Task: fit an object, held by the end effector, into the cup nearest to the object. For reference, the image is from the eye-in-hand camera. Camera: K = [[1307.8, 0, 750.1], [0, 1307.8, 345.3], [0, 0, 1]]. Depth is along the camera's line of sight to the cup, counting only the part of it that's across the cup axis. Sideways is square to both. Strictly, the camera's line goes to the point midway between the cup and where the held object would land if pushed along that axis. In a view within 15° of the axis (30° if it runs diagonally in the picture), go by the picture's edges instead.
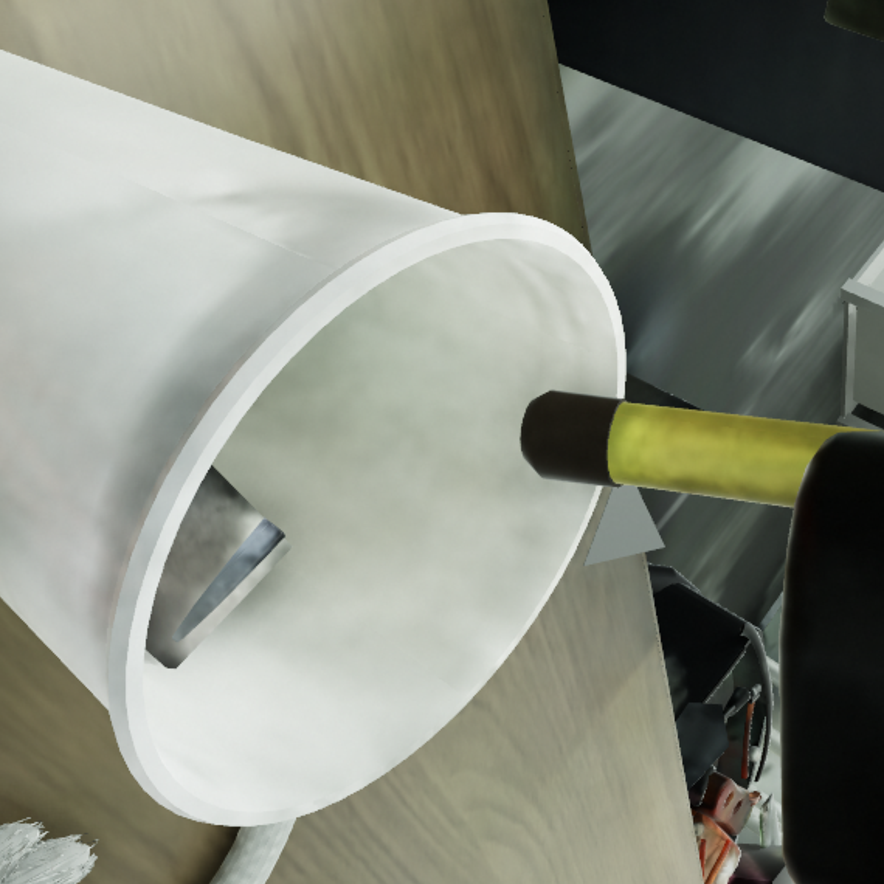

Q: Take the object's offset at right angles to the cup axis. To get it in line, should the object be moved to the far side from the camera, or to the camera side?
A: To the camera side, 9 mm.

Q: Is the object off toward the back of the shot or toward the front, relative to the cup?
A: Toward the back

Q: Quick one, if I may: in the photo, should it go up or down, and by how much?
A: Down, 18 mm

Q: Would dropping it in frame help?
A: Yes

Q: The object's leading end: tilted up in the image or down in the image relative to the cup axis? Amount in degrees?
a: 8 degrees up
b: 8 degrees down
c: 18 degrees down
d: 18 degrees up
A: c

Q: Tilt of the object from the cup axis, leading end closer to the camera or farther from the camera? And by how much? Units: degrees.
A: 3 degrees closer

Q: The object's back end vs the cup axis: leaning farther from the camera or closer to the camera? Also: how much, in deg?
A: 3 degrees farther
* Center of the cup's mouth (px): (421, 530)
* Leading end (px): (532, 434)
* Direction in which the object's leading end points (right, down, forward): [-0.96, -0.12, 0.25]
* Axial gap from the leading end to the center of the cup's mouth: 2 mm
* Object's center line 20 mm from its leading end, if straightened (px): (649, 497)
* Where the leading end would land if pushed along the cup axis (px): (522, 429)
